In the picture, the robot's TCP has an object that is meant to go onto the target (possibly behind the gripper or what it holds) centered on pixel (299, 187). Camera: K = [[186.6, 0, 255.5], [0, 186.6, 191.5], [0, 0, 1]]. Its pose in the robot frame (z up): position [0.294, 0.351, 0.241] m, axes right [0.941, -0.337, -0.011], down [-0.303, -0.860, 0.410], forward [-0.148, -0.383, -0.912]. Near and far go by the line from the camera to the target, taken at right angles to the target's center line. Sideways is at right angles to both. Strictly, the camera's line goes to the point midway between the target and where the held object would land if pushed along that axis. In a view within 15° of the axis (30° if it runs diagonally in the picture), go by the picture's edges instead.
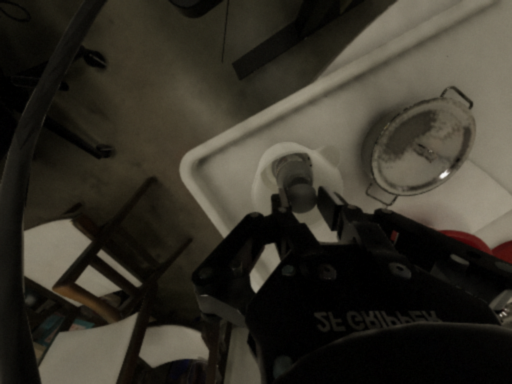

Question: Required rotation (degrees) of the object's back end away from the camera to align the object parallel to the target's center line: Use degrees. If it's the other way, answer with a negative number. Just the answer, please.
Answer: -13
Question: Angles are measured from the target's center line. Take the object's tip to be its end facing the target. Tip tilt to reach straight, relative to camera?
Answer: 13° away from the camera.
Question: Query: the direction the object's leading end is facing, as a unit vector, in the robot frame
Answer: [0.07, 0.24, -0.97]
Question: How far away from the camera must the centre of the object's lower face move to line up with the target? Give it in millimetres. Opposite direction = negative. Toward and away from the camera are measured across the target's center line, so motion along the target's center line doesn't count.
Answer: -4.6
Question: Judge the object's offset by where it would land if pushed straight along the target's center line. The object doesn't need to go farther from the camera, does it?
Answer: No, it doesn't.
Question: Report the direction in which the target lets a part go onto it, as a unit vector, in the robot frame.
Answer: [0.00, 0.00, -1.00]
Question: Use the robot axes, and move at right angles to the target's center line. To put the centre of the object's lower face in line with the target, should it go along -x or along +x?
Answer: +x
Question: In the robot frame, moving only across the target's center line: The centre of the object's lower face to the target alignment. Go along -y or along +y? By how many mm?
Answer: 5.0 mm +y
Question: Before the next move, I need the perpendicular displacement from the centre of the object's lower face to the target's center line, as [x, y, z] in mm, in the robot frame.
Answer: [2.6, 5.0, 0.0]
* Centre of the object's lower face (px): [299, 196]
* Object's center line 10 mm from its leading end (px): [302, 204]
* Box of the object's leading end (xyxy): [283, 183, 316, 208]
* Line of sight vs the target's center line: 26°
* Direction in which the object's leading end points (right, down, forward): [0.00, -0.63, 0.78]
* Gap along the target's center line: 9.2 mm
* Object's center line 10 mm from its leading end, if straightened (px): [302, 201]
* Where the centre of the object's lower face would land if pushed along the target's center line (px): [297, 192]
